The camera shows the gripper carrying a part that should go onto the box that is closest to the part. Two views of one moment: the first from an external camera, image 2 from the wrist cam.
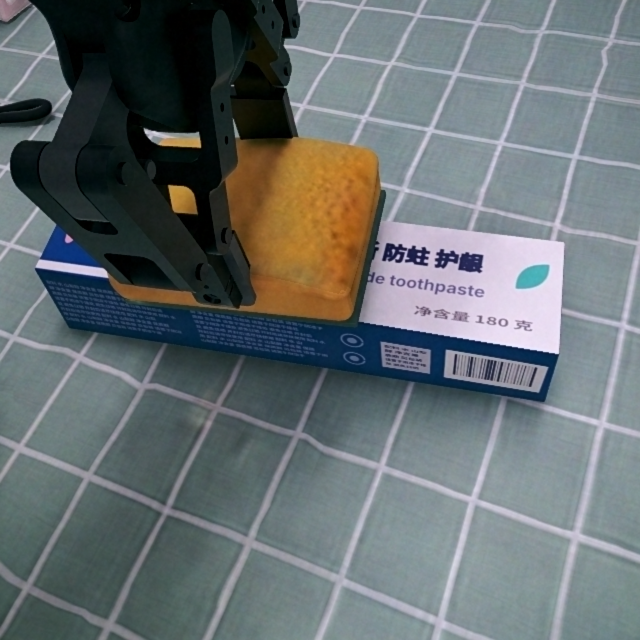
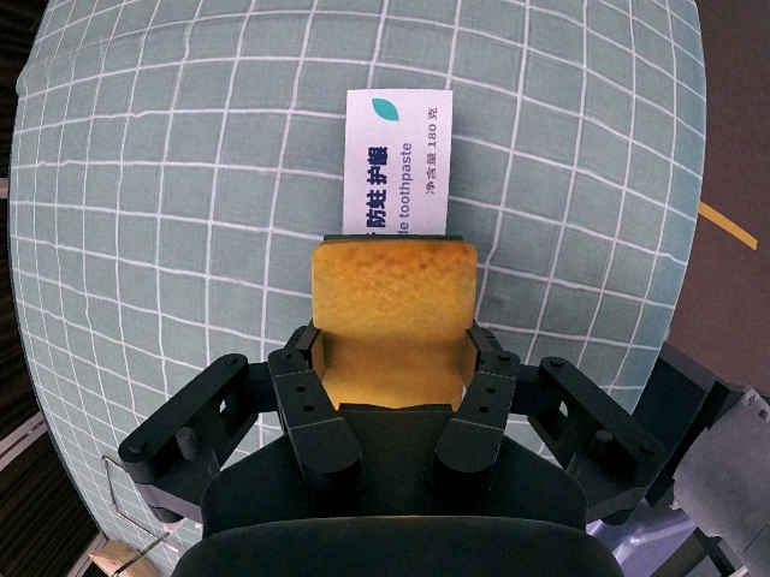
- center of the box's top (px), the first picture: (283, 256)
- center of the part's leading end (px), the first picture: (257, 249)
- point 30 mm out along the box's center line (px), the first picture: (269, 210)
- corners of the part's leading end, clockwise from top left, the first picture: (176, 184), (387, 194), (358, 329), (125, 305)
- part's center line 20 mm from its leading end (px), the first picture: (244, 218)
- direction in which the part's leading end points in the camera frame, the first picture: [0.18, 0.51, 0.84]
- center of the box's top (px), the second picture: (391, 307)
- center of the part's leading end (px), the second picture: (392, 329)
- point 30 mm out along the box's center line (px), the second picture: (391, 329)
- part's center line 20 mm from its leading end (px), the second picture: (392, 347)
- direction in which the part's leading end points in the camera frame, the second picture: [0.02, -0.30, 0.95]
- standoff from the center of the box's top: 4 mm
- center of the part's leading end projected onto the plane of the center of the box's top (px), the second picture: (392, 326)
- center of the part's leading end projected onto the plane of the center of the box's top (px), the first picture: (259, 255)
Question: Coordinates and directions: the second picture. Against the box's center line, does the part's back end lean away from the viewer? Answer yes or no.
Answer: yes
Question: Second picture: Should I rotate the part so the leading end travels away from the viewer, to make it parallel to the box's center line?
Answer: yes
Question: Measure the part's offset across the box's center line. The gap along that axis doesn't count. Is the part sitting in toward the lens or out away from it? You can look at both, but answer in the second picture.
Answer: out
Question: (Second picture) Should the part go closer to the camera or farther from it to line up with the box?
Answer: Closer
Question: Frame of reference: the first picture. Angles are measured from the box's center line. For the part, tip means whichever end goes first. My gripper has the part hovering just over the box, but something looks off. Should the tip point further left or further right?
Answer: Further left.
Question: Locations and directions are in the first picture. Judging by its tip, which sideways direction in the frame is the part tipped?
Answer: Right
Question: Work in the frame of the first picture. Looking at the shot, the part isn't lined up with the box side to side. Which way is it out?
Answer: Left
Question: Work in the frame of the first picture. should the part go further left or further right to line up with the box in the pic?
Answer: further right
